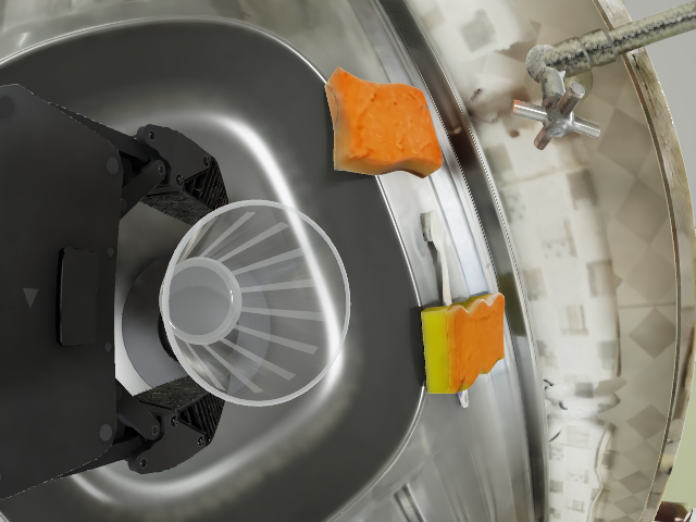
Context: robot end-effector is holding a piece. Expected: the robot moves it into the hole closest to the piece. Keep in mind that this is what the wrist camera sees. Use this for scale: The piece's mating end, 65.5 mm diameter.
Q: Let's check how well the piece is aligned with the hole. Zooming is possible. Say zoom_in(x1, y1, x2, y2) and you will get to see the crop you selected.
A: zoom_in(30, 190, 280, 440)
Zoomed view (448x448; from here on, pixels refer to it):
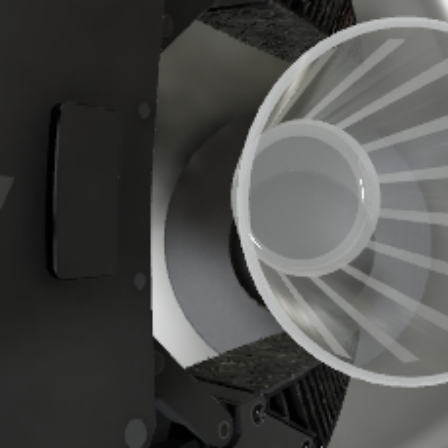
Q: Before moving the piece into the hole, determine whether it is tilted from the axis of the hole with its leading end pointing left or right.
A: Left
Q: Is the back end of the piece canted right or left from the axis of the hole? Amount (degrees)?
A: 4° right
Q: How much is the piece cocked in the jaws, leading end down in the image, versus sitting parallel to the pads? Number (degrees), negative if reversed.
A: 0
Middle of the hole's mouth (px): (303, 246)
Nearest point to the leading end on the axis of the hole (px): (304, 246)
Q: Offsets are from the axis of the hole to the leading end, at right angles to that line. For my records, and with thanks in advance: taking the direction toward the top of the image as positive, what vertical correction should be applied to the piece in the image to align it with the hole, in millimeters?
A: -21.0 mm
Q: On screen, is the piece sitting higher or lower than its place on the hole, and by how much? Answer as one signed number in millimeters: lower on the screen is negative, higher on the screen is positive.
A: +21.0 mm
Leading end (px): (301, 197)
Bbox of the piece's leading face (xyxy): [234, 127, 366, 267]
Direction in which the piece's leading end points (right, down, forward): [-0.63, 0.10, 0.77]
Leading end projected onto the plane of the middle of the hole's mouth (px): (300, 197)
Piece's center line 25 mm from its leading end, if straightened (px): (312, 197)
